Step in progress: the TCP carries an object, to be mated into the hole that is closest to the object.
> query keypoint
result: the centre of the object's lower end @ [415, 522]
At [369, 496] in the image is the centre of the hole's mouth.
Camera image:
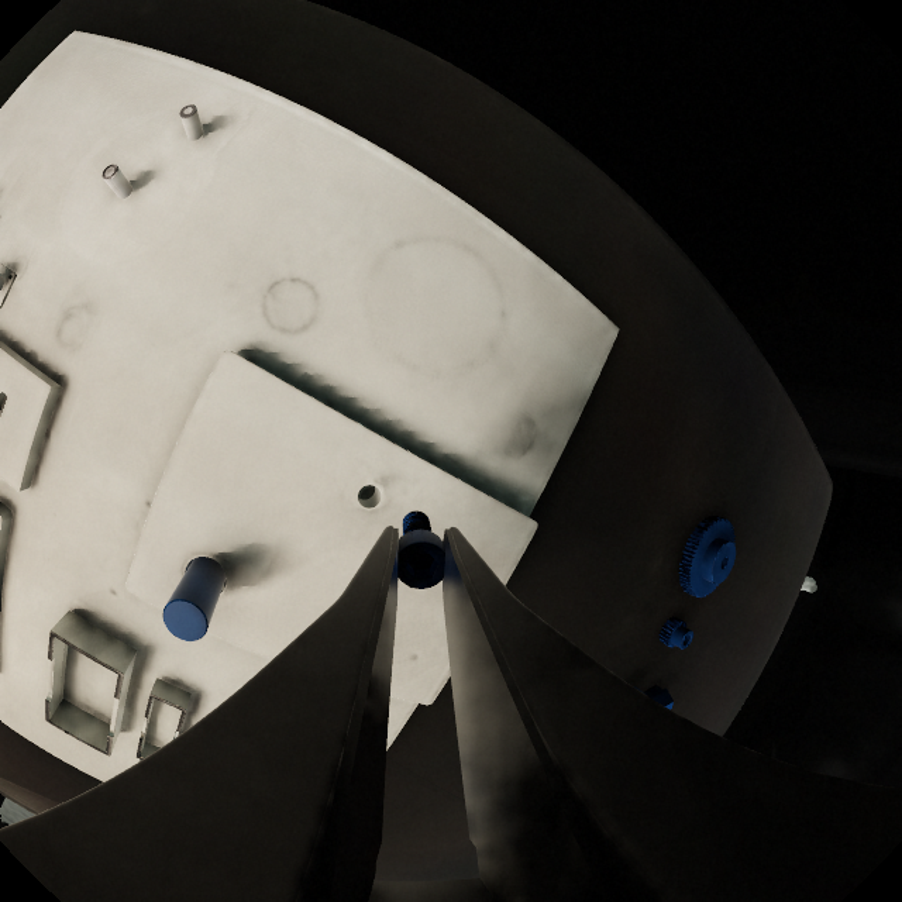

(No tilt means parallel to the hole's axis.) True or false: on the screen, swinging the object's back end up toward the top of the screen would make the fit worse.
False
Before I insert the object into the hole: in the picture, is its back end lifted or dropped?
Dropped
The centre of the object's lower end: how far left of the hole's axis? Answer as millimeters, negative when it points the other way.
-7.1
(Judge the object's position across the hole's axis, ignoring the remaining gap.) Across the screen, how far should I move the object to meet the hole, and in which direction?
7.1 mm to the left
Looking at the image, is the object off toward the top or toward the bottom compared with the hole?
It's off toward the top of the image.
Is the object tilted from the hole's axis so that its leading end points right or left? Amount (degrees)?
right, 13°
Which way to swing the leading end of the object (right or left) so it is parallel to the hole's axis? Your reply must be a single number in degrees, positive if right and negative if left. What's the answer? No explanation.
-13
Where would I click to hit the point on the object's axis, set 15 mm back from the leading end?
[418, 543]
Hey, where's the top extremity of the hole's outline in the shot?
[369, 485]
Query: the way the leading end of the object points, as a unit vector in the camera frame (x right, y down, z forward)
[-0.13, -0.19, 0.97]
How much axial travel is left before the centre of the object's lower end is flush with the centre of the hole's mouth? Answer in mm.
41.3 mm
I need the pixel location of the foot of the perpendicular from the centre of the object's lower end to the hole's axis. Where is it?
[392, 528]
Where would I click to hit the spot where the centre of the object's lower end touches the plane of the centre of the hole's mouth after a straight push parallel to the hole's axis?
[387, 492]
